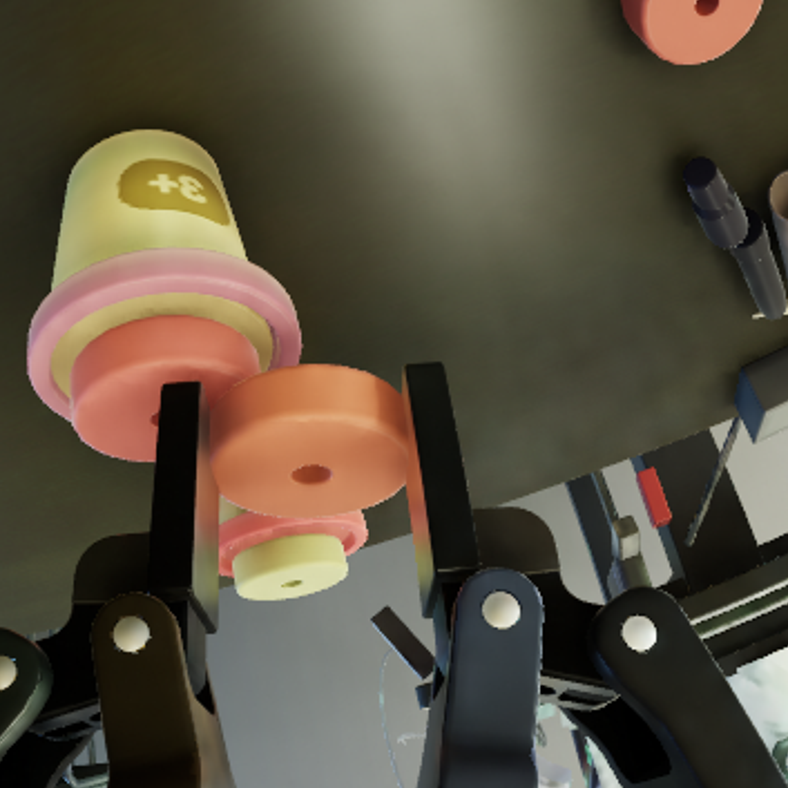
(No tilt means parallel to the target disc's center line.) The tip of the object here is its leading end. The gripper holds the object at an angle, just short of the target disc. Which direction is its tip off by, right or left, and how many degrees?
Right, 9 degrees

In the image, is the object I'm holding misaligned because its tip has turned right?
Yes

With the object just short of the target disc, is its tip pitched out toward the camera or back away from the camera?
Back away from the camera

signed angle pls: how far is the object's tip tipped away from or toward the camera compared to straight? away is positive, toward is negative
+5°

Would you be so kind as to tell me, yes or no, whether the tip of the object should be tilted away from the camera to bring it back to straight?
No

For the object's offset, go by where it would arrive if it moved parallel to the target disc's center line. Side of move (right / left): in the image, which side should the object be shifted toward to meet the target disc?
Left

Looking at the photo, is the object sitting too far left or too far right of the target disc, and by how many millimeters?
Too far right, 25.2 mm

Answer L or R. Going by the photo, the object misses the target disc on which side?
R
